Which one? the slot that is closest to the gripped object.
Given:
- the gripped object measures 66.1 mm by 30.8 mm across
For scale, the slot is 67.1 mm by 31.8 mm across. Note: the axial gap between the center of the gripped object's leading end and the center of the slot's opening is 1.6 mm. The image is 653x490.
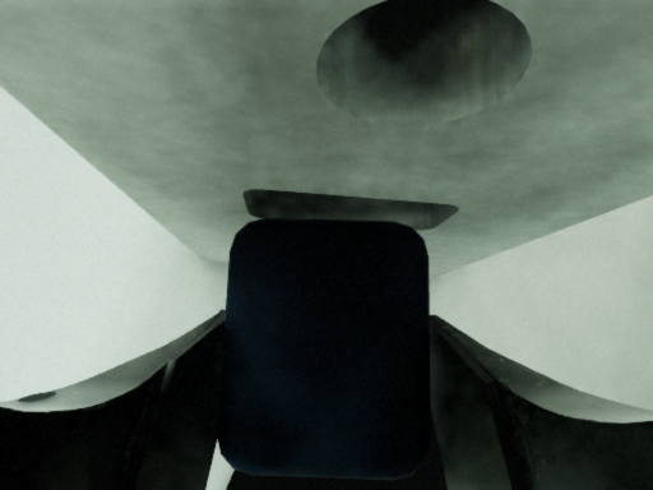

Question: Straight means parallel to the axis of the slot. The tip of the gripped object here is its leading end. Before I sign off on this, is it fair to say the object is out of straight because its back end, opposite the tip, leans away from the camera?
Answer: Yes
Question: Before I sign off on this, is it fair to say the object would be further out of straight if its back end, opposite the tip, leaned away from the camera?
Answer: Yes
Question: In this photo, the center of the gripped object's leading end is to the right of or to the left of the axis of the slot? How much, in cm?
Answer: left, 0.60 cm
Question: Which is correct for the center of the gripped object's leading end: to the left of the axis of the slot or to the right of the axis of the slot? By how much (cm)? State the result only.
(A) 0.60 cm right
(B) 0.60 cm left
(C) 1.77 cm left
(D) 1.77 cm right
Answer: B
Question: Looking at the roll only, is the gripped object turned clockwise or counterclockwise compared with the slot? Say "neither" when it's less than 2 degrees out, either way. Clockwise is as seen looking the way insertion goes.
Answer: counterclockwise
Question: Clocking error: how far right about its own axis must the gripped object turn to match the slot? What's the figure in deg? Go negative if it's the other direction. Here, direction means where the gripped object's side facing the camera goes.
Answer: 6
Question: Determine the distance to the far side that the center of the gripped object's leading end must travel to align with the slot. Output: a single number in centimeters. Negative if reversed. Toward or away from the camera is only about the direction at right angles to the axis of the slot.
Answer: -1.16
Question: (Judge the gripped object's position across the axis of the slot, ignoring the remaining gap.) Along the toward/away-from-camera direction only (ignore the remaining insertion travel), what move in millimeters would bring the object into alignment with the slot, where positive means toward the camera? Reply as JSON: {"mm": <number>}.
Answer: {"mm": 11.6}
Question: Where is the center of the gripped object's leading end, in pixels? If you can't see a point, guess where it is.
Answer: (329, 225)
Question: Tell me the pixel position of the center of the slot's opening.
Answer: (348, 212)
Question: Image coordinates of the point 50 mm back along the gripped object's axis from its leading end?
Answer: (325, 369)
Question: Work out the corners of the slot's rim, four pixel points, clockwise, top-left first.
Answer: (240, 187), (466, 205), (430, 231), (250, 217)
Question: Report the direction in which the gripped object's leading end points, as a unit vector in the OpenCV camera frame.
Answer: [0.03, -0.99, 0.17]
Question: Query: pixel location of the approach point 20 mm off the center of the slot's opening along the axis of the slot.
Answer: (345, 272)
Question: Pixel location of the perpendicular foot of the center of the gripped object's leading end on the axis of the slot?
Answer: (347, 217)
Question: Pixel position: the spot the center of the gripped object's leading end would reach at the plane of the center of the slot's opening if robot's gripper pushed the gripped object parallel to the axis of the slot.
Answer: (330, 221)
